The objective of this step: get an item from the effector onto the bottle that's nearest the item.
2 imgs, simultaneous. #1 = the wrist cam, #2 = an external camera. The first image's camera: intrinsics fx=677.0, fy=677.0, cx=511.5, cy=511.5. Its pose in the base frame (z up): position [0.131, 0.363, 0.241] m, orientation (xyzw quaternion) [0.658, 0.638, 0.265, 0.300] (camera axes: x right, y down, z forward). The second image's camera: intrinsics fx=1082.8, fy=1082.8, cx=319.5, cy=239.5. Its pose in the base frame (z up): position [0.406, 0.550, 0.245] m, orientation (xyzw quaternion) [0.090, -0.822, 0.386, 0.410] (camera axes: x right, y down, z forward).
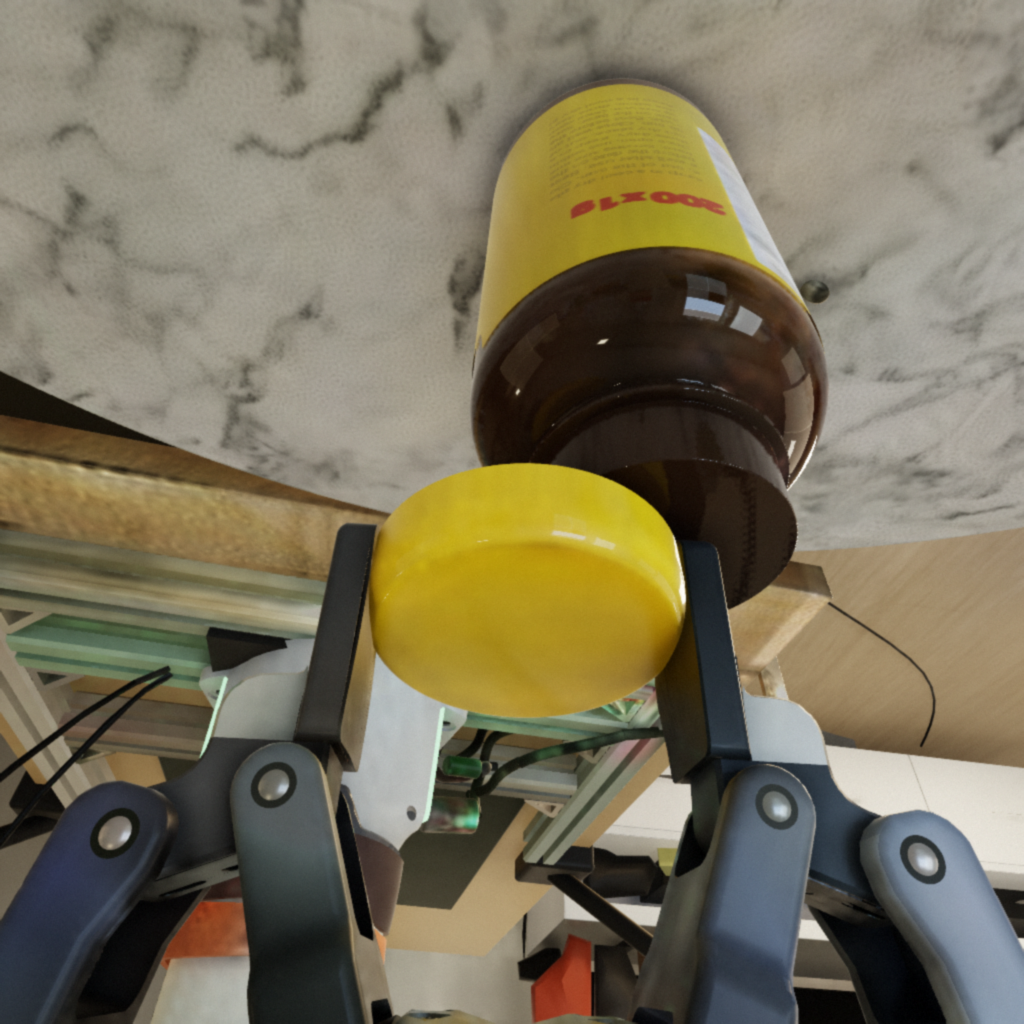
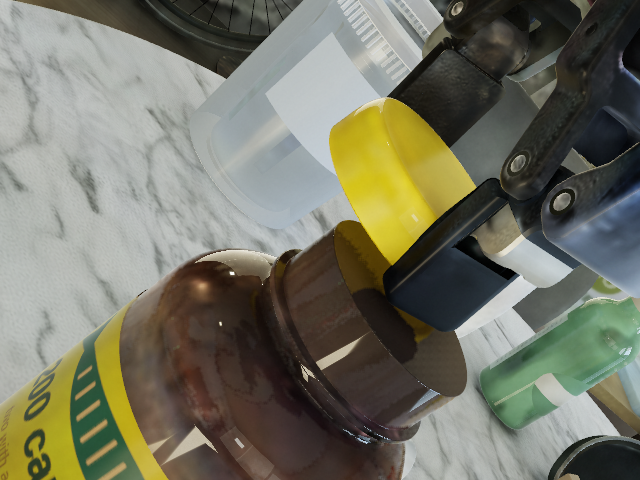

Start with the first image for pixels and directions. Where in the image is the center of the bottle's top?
[662, 554]

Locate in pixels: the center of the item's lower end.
[524, 576]

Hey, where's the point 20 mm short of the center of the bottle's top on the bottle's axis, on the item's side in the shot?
[676, 644]

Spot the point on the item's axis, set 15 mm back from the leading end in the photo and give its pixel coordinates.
[524, 644]

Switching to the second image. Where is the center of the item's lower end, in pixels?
[399, 217]

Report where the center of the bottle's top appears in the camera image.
[402, 305]

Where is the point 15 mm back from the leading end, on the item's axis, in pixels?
[448, 184]

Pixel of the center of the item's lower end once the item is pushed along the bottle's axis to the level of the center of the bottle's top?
[381, 230]

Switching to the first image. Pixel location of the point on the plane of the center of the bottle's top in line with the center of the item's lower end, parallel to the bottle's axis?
[525, 551]

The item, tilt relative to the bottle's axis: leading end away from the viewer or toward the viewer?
away

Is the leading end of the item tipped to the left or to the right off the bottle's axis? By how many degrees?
left, 1°

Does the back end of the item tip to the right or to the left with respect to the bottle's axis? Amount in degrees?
right, 1°
